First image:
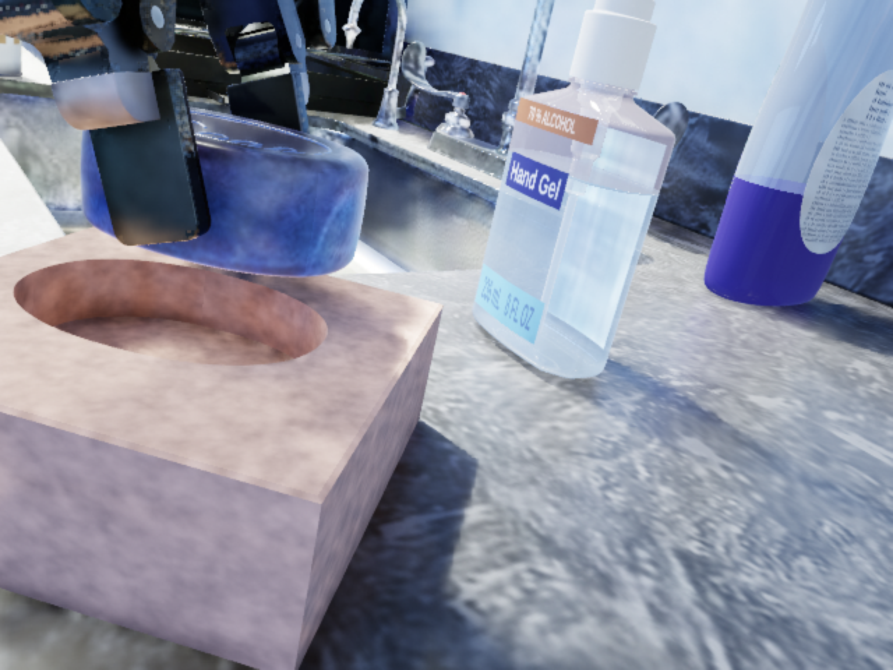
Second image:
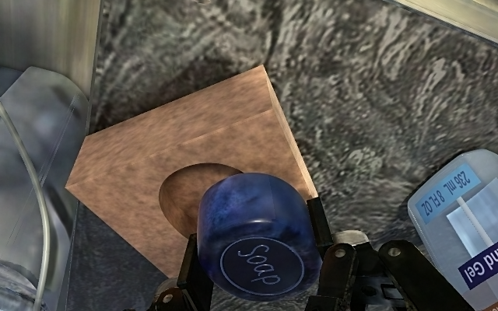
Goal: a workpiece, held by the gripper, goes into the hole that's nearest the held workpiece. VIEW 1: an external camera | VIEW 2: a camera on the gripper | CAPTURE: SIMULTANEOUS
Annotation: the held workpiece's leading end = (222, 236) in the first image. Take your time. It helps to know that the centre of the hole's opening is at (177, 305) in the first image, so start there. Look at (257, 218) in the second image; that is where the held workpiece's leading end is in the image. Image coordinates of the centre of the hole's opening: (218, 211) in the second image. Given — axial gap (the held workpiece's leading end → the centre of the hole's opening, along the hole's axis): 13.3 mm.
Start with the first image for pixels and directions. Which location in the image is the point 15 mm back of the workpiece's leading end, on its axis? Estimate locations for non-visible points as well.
(227, 183)

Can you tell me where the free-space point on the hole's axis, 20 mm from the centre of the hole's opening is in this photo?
(182, 229)

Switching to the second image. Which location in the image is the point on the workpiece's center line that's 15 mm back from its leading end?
(260, 243)

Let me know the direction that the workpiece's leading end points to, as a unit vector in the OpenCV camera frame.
[-0.09, -0.67, 0.74]

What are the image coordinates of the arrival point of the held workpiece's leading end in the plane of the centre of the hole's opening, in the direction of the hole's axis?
(254, 199)

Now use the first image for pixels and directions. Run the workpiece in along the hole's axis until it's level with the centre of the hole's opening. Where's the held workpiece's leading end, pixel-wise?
(218, 282)

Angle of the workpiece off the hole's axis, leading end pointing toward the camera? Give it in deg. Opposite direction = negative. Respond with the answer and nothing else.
0.0

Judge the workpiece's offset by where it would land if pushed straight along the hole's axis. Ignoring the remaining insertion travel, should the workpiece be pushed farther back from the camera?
No.

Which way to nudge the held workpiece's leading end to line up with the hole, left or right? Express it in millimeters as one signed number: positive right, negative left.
-9.8

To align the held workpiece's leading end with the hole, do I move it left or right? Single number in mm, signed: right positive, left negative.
-9.8

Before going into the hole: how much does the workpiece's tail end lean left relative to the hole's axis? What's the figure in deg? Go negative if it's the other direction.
-0.4

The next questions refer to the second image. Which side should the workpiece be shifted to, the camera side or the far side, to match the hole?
The far side, 8.0 mm.

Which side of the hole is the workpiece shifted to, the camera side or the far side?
The camera side, 8.0 mm.
